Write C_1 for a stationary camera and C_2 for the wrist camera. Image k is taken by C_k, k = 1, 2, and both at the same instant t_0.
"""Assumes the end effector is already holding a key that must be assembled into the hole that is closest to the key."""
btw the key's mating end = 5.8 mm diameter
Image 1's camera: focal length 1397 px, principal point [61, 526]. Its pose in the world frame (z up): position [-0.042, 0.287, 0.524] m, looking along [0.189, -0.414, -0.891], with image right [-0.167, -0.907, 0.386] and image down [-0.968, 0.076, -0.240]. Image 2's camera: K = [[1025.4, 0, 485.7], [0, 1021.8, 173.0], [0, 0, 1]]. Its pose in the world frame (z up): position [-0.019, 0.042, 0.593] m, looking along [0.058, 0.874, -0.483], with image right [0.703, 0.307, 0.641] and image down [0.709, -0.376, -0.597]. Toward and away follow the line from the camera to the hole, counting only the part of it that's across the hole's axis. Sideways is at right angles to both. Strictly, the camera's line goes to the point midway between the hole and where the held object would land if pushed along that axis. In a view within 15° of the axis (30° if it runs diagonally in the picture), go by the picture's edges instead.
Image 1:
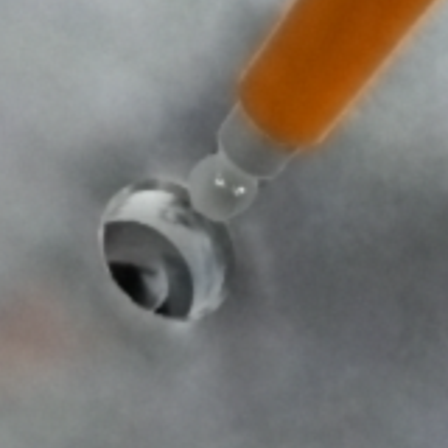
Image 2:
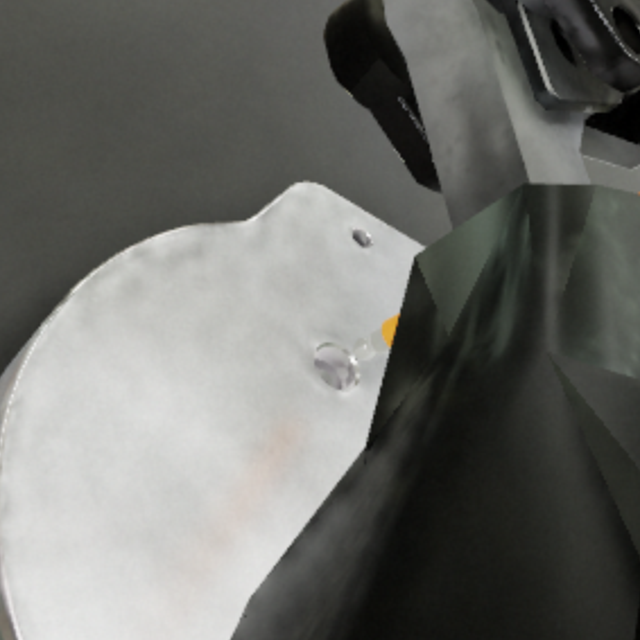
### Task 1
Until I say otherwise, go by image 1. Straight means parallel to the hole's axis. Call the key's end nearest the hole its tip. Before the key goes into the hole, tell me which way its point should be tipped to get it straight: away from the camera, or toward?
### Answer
Away

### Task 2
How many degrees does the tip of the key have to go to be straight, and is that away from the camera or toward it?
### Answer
9°, away from the camera

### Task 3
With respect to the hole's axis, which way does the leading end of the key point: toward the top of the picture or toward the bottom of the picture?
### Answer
down
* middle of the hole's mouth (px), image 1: [168, 249]
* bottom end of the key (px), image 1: [210, 202]
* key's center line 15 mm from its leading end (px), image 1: [307, 74]
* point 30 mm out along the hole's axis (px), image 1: [370, 64]
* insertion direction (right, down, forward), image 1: [-0.39, 0.24, 0.89]
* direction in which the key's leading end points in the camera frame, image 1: [-0.39, 0.43, 0.82]
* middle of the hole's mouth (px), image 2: [337, 366]
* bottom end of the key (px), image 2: [358, 351]
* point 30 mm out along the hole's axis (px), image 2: [414, 298]
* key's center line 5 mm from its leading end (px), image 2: [373, 344]
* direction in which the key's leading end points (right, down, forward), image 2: [-0.75, 0.43, 0.50]
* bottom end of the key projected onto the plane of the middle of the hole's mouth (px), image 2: [339, 368]
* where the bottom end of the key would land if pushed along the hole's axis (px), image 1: [166, 242]
